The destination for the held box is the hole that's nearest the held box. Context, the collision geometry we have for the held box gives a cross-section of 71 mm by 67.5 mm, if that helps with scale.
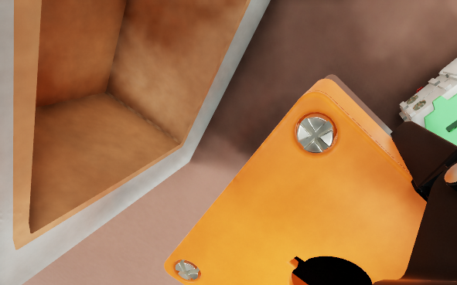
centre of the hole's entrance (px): (155, 95)
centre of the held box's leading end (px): (257, 153)
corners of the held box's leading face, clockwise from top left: (309, 86), (329, 68), (239, 175), (159, 267)
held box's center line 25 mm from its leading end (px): (308, 197)
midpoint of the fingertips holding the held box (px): (336, 208)
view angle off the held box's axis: 89.2°
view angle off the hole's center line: 65.3°
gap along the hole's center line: 34.1 mm
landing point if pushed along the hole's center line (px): (173, 93)
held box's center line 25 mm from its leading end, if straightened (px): (312, 192)
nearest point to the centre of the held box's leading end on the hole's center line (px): (250, 161)

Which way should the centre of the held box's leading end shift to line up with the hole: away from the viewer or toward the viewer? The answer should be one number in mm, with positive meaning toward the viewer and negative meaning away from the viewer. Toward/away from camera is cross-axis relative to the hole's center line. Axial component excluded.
8.8

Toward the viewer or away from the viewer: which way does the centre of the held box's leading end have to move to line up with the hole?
toward

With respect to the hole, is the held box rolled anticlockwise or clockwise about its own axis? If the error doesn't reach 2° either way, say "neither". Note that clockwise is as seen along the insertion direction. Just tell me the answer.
neither

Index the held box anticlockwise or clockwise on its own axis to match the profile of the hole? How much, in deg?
anticlockwise, 1.3°

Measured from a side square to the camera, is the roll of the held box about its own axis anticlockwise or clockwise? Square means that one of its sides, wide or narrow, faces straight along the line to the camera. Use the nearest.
anticlockwise

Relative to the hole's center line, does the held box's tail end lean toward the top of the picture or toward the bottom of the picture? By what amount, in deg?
down, 4.8°

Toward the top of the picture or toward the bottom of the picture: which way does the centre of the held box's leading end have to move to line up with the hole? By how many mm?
down, 3.6 mm

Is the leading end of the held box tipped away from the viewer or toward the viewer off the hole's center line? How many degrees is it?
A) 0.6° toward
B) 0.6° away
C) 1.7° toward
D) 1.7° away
C

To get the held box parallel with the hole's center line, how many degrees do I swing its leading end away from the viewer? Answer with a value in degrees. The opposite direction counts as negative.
1.7
